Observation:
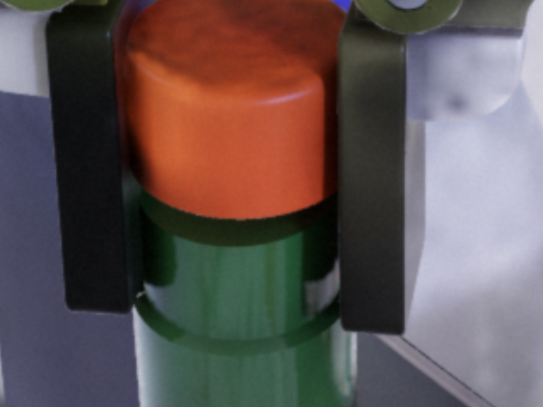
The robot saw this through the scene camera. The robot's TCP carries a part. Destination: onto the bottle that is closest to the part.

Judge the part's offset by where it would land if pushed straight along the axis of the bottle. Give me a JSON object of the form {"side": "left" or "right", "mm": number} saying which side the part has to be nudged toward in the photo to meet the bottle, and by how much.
{"side": "left", "mm": 0.8}
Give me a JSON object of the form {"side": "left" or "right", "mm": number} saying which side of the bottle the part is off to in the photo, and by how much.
{"side": "right", "mm": 0.8}
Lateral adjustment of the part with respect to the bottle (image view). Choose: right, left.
Left
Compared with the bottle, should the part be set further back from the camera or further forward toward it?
Further back
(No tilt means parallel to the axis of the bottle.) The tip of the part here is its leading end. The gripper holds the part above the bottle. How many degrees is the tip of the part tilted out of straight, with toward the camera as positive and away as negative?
+2°
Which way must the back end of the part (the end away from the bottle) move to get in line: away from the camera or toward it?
Toward it
